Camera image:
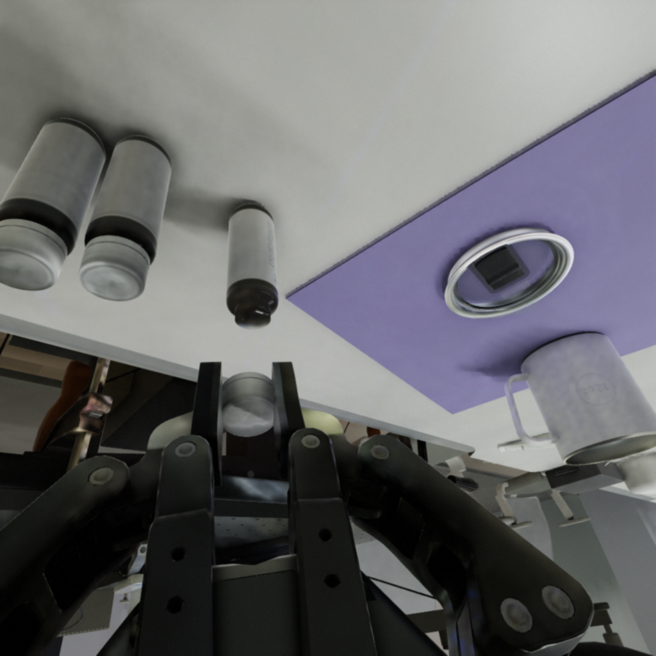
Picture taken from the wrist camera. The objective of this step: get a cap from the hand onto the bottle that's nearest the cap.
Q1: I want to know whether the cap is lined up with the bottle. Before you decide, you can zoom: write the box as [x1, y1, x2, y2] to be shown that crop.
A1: [130, 250, 340, 460]
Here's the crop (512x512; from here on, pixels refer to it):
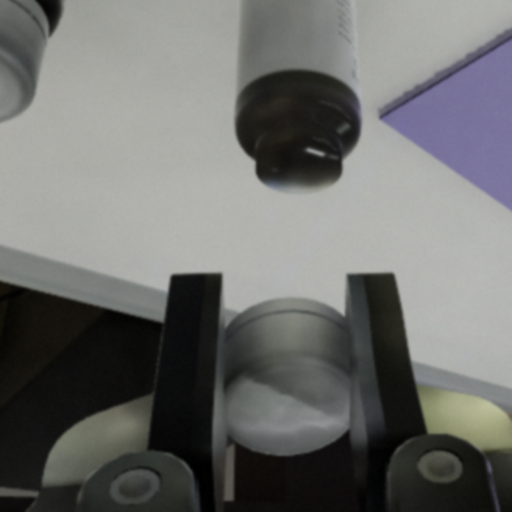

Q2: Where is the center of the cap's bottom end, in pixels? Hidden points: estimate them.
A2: (288, 347)

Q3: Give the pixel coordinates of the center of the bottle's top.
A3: (299, 169)

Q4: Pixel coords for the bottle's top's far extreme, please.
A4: (299, 194)

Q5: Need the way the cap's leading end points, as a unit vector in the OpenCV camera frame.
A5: [-0.18, -0.56, 0.81]

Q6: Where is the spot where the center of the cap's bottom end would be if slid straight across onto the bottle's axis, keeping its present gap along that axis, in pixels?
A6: (302, 356)

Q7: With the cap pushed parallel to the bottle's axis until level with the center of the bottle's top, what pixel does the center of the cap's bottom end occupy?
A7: (287, 157)

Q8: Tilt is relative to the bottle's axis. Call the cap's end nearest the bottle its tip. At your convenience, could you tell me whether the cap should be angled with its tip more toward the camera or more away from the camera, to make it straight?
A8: Toward

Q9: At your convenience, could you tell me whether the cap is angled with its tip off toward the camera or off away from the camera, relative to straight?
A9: Away

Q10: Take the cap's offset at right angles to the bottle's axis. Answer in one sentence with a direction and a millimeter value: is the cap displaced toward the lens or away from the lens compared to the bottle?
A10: It is displaced 3.8 mm toward the lens.

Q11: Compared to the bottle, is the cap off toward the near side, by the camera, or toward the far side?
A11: Toward the near side, 3.8 mm.
